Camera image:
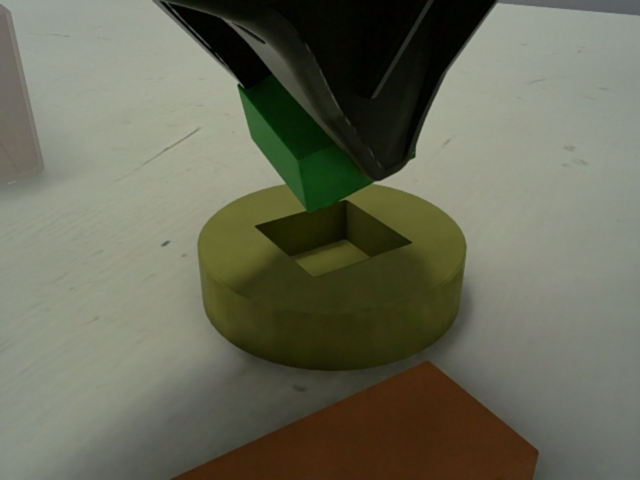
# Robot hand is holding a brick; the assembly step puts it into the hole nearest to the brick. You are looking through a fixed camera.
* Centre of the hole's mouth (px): [331, 234]
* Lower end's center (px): [333, 160]
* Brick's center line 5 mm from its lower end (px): [331, 147]
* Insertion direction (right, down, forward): [0.00, 0.87, 0.49]
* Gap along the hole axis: 23 mm
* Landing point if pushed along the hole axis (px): [332, 234]
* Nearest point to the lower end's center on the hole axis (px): [332, 160]
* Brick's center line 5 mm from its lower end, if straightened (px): [333, 142]
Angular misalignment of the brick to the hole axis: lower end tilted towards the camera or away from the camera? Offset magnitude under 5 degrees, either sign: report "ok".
Away
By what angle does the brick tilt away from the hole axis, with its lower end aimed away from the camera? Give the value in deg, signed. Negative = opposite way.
25
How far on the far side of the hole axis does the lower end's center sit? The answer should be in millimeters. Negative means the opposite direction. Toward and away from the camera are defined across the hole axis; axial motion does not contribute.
0
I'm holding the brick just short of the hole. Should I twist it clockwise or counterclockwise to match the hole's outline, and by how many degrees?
Counterclockwise, 4 degrees.
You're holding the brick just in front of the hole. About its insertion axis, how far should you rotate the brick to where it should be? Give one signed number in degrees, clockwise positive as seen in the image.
-4°
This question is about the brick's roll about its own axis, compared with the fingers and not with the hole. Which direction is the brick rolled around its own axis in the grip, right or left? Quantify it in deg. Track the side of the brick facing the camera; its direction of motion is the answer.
13 degrees left
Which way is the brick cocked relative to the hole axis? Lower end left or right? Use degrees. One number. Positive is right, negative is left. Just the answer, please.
6
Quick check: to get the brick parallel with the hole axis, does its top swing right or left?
Right
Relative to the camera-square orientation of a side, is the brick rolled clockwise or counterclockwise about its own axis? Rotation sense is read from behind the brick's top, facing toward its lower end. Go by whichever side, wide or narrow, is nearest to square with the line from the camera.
Counterclockwise
